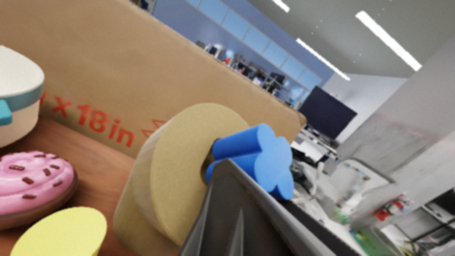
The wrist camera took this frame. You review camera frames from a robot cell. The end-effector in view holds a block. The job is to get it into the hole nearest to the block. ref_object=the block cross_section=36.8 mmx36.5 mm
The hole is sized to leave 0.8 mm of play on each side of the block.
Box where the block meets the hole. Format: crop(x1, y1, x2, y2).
crop(170, 120, 300, 250)
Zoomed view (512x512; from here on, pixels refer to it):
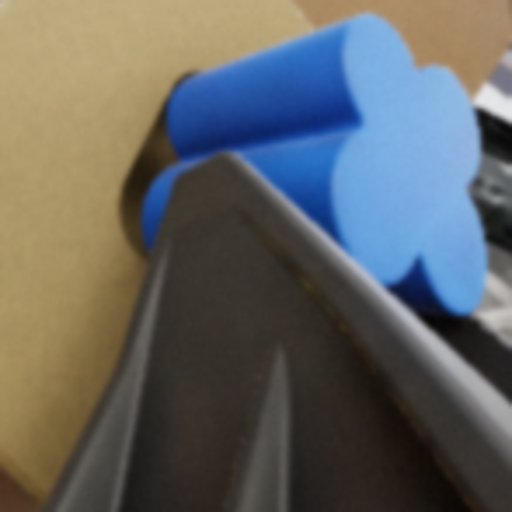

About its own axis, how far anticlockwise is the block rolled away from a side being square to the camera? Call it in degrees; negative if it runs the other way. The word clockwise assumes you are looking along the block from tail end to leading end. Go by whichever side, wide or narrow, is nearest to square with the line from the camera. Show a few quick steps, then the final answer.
Across its leading end, its midline runs from (214, 289) to (246, 97)
Square to the camera, that would run from (244, 289) to (220, 89)
So it's rolled about 23° clockwise
So: -23

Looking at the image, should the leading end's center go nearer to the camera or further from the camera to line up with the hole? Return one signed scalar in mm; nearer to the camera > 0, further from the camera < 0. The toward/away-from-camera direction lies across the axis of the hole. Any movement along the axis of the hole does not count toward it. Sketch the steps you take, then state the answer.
Leading end at (231, 184), hole at (219, 186)
Gap along the axis ≈ 3.2 mm
Pushed straight in, it lands at (220, 185)
Its miss has a component of 0.8 px further from the camera
Scale that way ≈ 3.83 px/mm
Offset = 0.8 / 3.83 = 0.2 mm
So: 0.2

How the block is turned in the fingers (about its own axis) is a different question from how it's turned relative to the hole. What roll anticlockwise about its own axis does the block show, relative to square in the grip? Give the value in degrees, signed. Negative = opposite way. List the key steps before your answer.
Across its leading end, its midline runs from (214, 289) to (246, 97)
Square in the fingers, that would run from (206, 286) to (252, 100)
So it's rolled about 5° anticlockwise
So: 5

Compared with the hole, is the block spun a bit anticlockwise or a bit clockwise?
anticlockwise
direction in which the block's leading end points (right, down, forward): [-0.66, 0.28, 0.70]
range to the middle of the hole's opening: 11.2 cm
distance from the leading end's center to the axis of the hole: 0.3 mm
